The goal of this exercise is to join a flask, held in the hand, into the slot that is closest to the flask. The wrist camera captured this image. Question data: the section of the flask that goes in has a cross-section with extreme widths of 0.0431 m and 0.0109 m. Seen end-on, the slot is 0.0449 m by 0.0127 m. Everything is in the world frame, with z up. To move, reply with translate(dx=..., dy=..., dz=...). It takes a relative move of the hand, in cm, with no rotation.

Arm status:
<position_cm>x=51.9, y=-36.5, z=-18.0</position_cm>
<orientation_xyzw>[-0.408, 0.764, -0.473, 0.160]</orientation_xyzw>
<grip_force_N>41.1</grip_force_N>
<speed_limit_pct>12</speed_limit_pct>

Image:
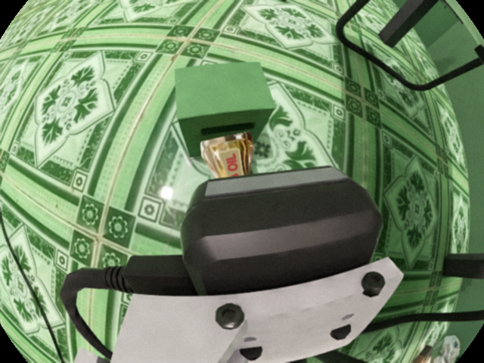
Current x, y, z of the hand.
x=51.9, y=-36.5, z=-18.0
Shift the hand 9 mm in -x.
translate(dx=-0.9, dy=0.0, dz=0.0)
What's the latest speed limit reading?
12%
